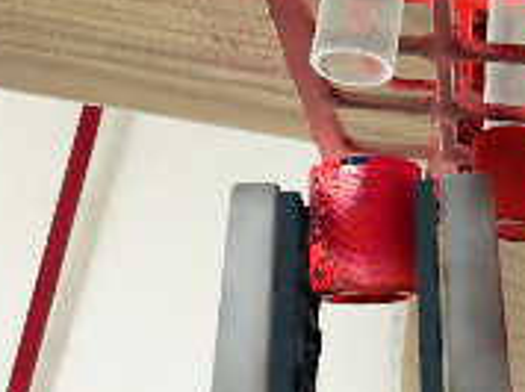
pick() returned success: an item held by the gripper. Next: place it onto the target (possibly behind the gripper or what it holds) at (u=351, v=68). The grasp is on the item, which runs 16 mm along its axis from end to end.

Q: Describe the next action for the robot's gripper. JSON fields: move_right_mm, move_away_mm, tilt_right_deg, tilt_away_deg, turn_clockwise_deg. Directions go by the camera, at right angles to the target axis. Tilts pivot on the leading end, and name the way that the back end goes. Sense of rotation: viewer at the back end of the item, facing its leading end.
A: {"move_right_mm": -3.7, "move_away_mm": -0.1, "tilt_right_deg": -10, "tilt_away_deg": -6, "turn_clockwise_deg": 0}
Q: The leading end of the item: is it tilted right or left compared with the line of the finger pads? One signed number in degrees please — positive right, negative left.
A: 0
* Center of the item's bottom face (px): (364, 169)
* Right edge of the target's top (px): (394, 75)
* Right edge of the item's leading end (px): (421, 168)
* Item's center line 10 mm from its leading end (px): (366, 247)
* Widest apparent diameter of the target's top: 85 px
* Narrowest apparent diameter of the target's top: 38 px
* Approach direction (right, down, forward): [0.13, -0.91, 0.40]
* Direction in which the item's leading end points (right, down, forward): [-0.03, -0.96, 0.29]
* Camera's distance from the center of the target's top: 12.9 cm
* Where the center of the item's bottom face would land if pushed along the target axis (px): (379, 72)
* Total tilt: 11 degrees
